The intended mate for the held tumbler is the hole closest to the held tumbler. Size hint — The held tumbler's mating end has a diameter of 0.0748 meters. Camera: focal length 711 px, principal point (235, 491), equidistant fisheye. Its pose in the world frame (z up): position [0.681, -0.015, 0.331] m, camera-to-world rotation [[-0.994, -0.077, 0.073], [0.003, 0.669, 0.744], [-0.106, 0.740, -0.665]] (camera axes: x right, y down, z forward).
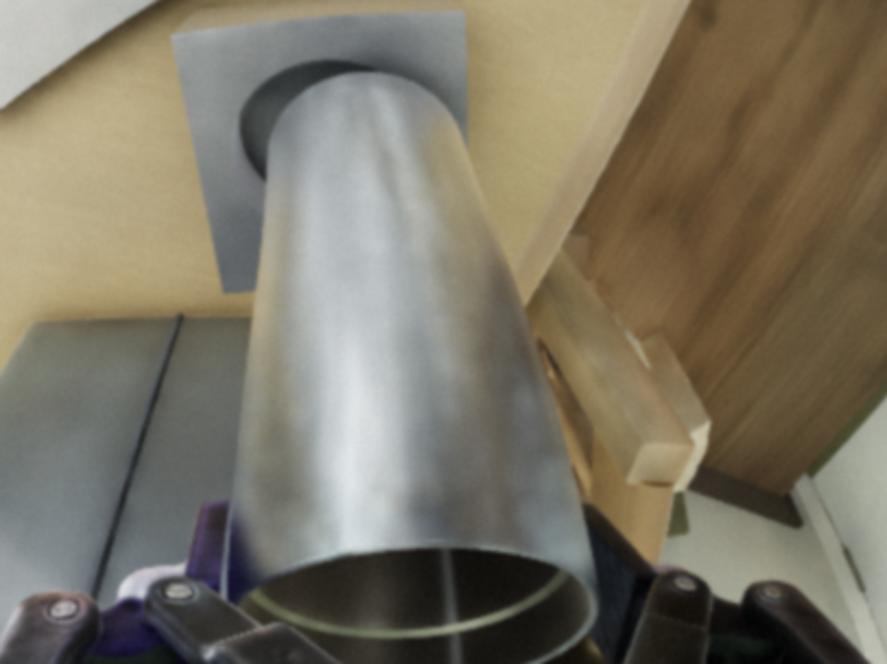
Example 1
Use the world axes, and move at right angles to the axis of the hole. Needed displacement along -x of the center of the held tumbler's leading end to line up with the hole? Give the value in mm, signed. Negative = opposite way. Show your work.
Move right ≈ -13.2 mm, along [-0.99, -0.15, 0.00]
Move farther from the camera ≈ 1.3 mm, along [-0.15, 0.99, 0.00]
x: -13.2 × -0.99 + 1.3 × -0.15 = 12.9 mm
So: -12.9

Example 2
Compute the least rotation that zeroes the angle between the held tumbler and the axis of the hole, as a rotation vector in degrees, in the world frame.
[9, 2, 0]

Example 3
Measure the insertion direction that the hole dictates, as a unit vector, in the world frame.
[0.00, 0.00, -1.00]

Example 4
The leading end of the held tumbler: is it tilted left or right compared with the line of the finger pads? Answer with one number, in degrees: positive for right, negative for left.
+2

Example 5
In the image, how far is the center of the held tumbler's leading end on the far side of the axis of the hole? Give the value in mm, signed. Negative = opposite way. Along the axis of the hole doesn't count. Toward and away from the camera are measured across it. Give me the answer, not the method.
-1.3

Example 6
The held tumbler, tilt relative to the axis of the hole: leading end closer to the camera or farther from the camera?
Closer

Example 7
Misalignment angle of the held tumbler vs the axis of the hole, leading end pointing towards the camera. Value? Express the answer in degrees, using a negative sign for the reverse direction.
+9
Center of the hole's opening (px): (331, 155)
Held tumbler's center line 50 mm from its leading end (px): (376, 230)
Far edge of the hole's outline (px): (339, 243)
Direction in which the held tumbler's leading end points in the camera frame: [0.07, -0.84, 0.55]
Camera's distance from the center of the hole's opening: 29.0 cm

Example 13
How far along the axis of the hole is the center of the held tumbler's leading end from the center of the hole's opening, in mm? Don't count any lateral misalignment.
Can't tell exactly from this far: about 0 to 26 mm. A closer look would settle it.
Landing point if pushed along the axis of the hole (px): (365, 151)
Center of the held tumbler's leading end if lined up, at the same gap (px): (332, 161)
